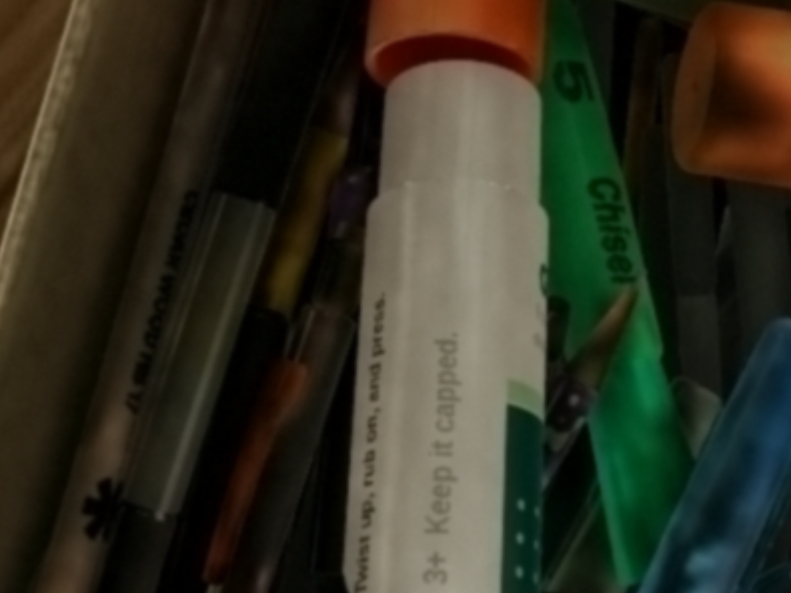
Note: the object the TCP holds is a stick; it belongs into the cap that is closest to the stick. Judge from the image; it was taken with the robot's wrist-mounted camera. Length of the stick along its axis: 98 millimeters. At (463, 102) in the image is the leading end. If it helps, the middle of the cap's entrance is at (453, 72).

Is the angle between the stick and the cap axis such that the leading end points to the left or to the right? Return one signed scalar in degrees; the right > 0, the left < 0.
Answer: -1
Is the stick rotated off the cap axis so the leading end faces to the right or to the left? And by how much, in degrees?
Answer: 1° left
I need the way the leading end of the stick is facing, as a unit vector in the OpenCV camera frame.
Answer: [0.03, -0.95, 0.30]
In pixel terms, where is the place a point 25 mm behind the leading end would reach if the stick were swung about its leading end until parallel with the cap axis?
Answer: (451, 262)
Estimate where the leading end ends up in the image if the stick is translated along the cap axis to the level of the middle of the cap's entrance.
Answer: (464, 80)
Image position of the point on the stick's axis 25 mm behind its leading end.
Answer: (456, 256)
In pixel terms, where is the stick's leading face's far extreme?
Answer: (460, 140)
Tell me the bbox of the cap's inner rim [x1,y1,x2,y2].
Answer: [372, 34, 534, 106]
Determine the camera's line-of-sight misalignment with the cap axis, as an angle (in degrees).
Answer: 65
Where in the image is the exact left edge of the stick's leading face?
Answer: (385, 97)
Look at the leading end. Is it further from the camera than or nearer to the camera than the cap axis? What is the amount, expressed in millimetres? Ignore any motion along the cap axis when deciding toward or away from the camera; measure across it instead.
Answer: 2.5 mm further
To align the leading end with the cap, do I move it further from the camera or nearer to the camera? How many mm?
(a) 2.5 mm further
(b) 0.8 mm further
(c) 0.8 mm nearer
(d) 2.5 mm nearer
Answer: d
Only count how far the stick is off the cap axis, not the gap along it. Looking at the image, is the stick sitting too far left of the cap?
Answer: No
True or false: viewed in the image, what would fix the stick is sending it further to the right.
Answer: False
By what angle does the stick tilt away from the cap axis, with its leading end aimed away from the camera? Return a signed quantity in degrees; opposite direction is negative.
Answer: 7
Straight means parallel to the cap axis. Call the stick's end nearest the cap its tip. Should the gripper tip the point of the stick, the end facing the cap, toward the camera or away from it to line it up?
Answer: Toward the camera
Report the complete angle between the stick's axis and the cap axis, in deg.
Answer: 7
